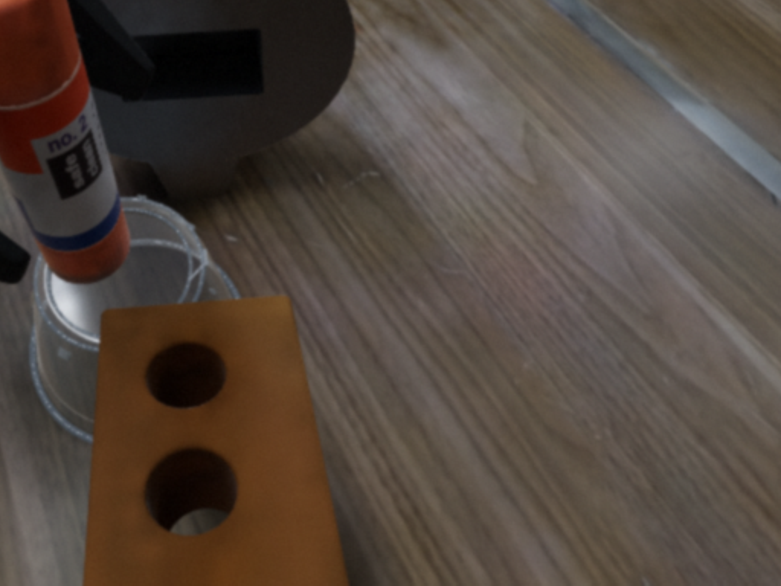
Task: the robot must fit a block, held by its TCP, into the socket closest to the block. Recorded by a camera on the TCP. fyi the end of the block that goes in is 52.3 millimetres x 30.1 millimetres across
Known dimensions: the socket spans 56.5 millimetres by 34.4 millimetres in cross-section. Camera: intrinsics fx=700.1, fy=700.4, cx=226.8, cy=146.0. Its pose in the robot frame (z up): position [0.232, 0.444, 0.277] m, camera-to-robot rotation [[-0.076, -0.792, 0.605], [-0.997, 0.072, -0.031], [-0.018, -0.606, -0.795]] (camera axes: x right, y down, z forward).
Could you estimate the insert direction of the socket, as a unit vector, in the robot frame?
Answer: [1.00, 0.00, 0.00]
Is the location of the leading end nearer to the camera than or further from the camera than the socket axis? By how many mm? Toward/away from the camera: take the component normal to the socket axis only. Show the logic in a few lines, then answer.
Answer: Leading end at [202, 334], socket at [188, 67]
Gap along the axis ≈ 103.1 mm
Pushed straight in, it lands at [187, 66]
Its miss has a component of 1.0 px nearer to the camera
Scale that way ≈ 1.9 px/mm
Offset = 1.0 / 1.9 = 0.5 mm
Answer: 0.5 mm nearer
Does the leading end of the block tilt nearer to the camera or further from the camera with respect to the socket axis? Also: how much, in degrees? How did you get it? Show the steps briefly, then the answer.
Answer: If it were straight, the block would be seen about 68° from end-on
It's seen about 53° from end-on
Its rear end leans 68 - 53 = 15° nearer to the camera, so its leading end points further from the camera
Answer: 15° further
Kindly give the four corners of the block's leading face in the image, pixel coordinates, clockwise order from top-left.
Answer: [101, 307], [297, 292], [293, 359], [115, 374]
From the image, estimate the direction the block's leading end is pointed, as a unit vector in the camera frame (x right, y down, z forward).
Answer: [-0.08, -0.61, 0.79]
